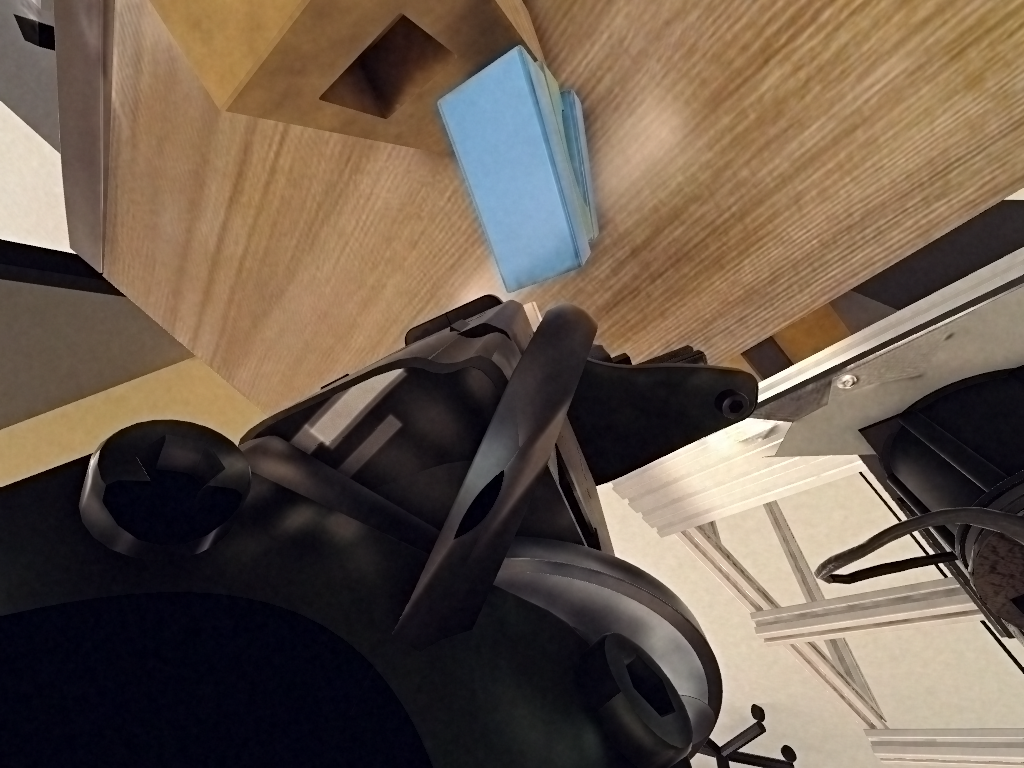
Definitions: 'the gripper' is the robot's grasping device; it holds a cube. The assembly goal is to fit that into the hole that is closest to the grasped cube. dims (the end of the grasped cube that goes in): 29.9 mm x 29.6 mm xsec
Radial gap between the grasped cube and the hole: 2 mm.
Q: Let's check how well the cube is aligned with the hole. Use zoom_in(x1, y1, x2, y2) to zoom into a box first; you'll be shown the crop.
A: zoom_in(190, 0, 730, 540)
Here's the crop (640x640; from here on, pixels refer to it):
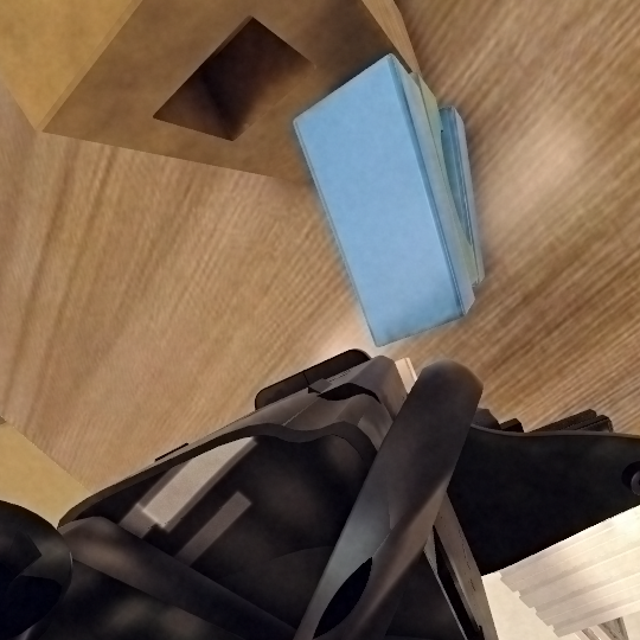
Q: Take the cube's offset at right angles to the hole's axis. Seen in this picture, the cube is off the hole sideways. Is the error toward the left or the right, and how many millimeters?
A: Toward the left, 3 mm
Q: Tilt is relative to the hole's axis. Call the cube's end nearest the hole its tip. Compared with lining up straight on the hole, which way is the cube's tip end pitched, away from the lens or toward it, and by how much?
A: Away from the lens, 9.5°
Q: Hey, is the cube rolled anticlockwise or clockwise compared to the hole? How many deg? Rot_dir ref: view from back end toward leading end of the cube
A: clockwise, 16.9°
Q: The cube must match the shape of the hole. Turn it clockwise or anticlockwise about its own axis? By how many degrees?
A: anticlockwise, 16.9°
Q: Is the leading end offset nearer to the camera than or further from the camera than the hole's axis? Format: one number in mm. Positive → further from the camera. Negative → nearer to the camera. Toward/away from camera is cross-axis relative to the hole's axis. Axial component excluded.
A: -2
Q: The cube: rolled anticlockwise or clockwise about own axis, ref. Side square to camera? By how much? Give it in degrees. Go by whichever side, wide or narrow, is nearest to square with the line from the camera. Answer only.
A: anticlockwise, 8.5°
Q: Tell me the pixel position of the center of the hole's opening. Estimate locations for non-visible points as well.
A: (239, 90)
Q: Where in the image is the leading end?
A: (365, 376)
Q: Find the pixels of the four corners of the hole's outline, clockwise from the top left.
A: (248, 13), (317, 67), (233, 141), (151, 117)
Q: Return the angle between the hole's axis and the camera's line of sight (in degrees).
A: 65.2°
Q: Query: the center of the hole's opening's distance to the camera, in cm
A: 14.6 cm
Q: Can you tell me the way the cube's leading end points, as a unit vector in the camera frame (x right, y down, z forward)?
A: [-0.42, -0.89, -0.17]
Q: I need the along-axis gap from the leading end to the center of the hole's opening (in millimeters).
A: 81 mm
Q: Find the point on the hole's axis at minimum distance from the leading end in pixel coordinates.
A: (372, 371)
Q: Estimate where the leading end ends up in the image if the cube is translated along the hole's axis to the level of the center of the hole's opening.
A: (227, 91)
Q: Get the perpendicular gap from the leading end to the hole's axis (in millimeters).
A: 4 mm
